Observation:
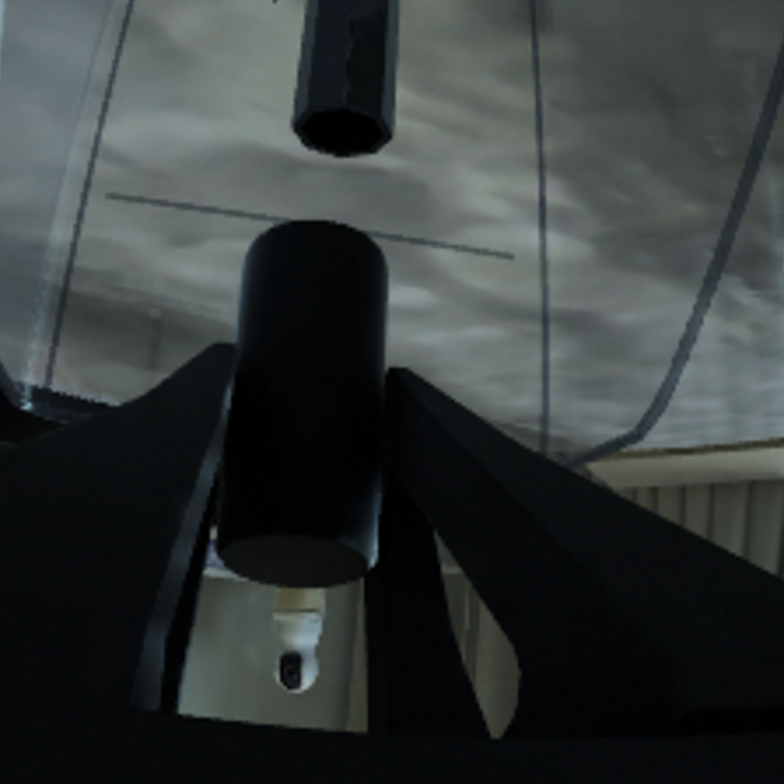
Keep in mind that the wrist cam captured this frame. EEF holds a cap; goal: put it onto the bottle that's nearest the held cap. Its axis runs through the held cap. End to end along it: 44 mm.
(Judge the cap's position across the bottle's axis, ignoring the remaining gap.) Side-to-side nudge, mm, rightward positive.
2.2 mm
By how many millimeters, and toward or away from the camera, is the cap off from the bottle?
2.5 mm toward the camera.
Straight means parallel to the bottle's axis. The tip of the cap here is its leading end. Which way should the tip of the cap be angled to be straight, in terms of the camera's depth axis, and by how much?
Toward the camera, 17°
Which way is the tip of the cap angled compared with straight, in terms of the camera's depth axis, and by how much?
Away from the camera, 17°
